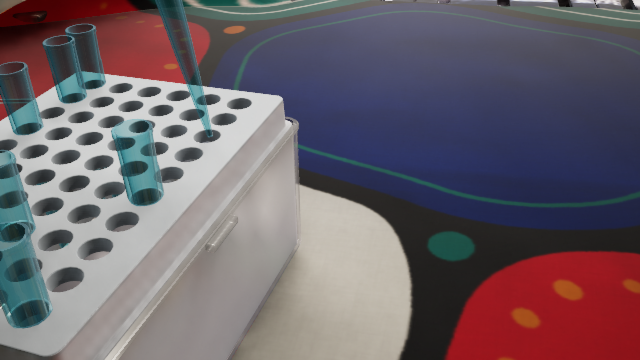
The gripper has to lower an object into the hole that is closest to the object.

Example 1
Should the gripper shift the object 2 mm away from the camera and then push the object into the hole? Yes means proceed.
No. Swing the object's back end 9° right and 12° toward the camera, pivoting on its bottom. Then make that move, and push it straight in.
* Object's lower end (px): (210, 136)
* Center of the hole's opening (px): (206, 136)
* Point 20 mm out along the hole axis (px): (197, 69)
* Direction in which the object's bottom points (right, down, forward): [0.22, 0.90, 0.37]
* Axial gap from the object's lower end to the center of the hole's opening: 1 mm
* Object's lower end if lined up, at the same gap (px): (206, 133)
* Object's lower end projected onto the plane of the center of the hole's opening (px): (210, 139)
